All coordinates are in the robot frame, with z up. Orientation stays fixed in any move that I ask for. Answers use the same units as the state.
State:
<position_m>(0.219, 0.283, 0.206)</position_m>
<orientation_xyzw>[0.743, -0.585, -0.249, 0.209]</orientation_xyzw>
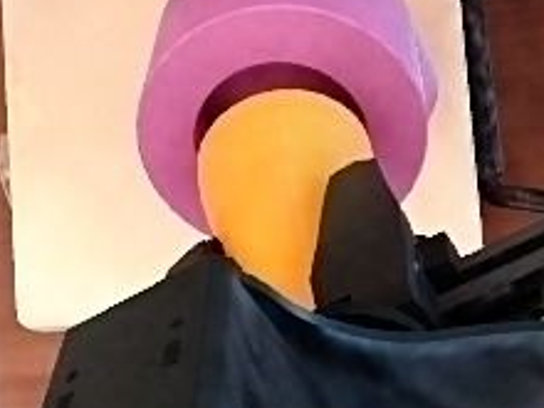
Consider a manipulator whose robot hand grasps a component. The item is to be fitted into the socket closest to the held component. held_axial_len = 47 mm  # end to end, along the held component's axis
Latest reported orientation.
[0.743, -0.585, -0.249, 0.209]
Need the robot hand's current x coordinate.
0.219 m
